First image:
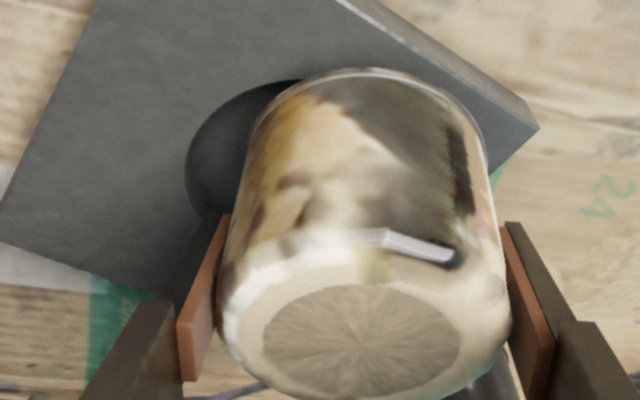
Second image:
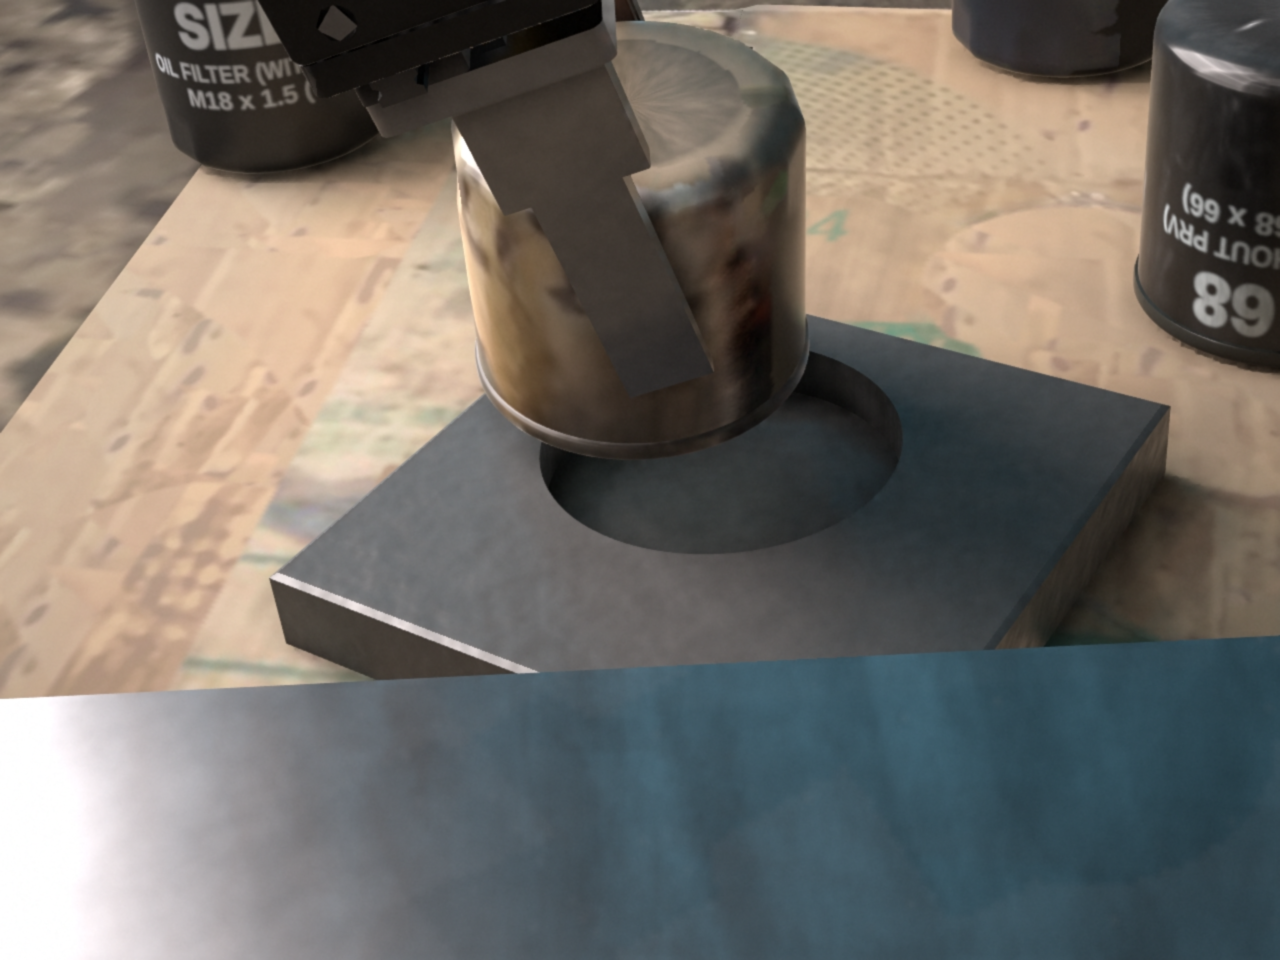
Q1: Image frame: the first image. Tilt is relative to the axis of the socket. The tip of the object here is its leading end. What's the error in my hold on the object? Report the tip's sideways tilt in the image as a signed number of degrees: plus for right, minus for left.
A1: 7°

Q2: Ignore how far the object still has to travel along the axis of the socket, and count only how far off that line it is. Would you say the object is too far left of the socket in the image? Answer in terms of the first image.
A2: No

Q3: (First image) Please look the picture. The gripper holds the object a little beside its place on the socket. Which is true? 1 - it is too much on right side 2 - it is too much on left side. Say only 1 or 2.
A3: 1

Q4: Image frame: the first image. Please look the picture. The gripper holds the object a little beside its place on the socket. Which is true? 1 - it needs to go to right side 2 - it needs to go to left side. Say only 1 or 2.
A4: 2

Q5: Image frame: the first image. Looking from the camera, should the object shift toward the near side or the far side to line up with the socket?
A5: Far side

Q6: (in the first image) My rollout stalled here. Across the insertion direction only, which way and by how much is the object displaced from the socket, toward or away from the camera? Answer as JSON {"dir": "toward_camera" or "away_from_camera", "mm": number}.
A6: {"dir": "toward_camera", "mm": 12.1}

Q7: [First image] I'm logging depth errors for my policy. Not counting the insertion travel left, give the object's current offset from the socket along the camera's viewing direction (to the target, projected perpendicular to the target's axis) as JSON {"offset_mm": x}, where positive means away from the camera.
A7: {"offset_mm": -12.1}
